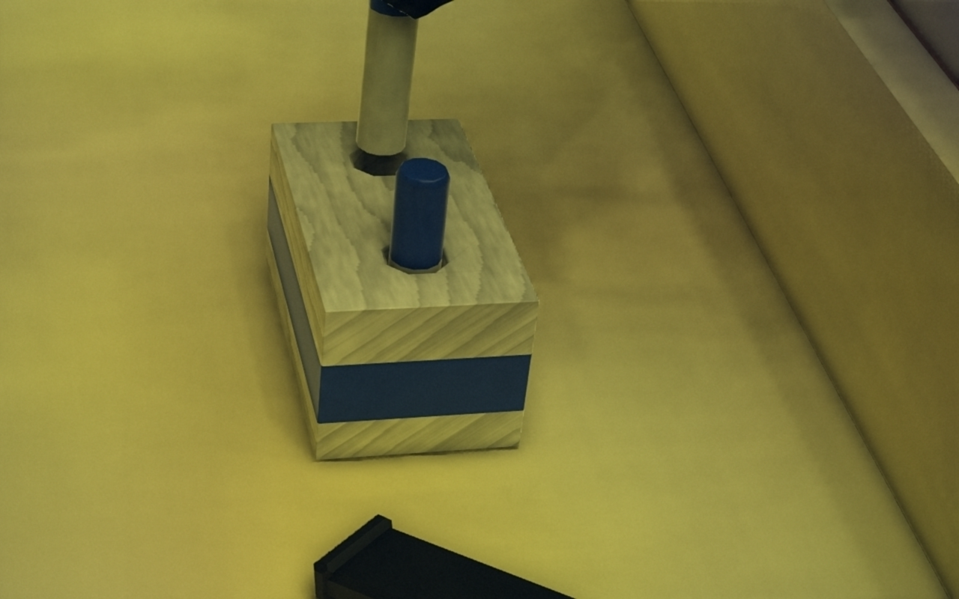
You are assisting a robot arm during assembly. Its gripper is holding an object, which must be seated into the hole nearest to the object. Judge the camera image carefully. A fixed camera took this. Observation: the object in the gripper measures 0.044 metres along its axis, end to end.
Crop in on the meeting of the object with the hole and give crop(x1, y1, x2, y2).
crop(230, 0, 470, 240)
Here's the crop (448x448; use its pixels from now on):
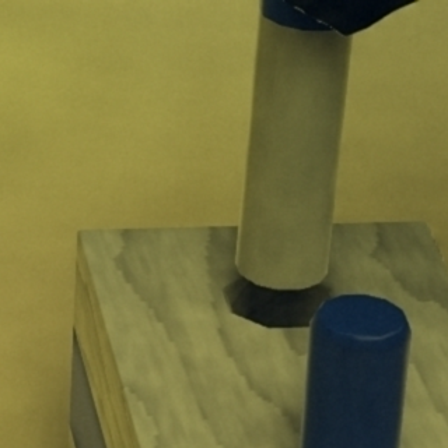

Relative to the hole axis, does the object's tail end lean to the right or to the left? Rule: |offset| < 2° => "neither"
neither

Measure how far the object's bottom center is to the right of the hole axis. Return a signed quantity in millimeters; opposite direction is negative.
-0.3

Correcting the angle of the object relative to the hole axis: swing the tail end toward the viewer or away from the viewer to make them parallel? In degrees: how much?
Toward, 3°

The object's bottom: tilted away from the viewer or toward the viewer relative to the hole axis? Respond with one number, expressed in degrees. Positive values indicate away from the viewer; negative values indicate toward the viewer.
-3

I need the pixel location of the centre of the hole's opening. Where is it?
(281, 298)

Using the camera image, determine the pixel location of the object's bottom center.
(280, 270)

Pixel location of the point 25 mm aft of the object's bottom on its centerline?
(304, 32)

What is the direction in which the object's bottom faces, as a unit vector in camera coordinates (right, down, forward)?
[-0.12, 0.86, 0.50]

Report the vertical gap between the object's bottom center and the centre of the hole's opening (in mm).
2.9 mm

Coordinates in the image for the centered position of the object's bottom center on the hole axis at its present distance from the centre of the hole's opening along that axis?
(283, 272)

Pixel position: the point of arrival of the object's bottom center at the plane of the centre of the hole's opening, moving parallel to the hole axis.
(278, 296)

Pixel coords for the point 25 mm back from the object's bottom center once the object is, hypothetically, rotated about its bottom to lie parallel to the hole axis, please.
(299, 38)
